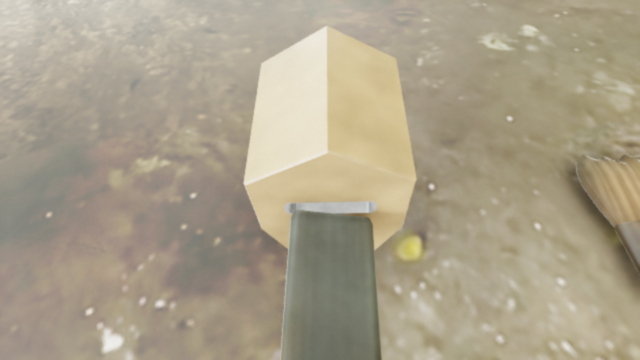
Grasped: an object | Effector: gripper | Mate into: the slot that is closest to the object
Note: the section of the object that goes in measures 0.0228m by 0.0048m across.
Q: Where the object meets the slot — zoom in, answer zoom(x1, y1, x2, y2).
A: zoom(240, 170, 430, 360)
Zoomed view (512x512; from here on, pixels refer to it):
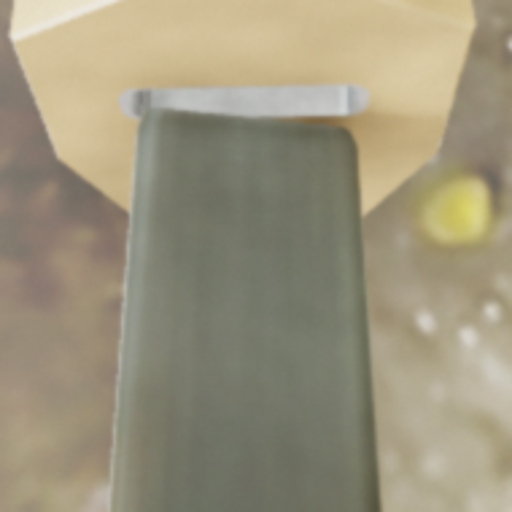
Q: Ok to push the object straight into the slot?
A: No. Roll the object 13 degrees counterclockwise, as seen from its back end. Then slide it straight in.
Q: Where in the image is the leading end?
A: [247, 124]
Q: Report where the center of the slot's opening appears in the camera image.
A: [243, 102]
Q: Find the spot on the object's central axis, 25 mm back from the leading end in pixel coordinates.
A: [247, 372]
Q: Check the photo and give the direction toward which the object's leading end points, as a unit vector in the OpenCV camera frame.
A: [0.02, -0.83, 0.56]
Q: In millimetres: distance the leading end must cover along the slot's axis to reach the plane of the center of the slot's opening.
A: 2.7 mm
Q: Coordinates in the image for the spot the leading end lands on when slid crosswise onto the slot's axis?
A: [244, 125]
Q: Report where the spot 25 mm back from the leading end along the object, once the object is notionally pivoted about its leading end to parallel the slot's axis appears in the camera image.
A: [250, 372]
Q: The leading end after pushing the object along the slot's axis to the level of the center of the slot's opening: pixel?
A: [247, 102]
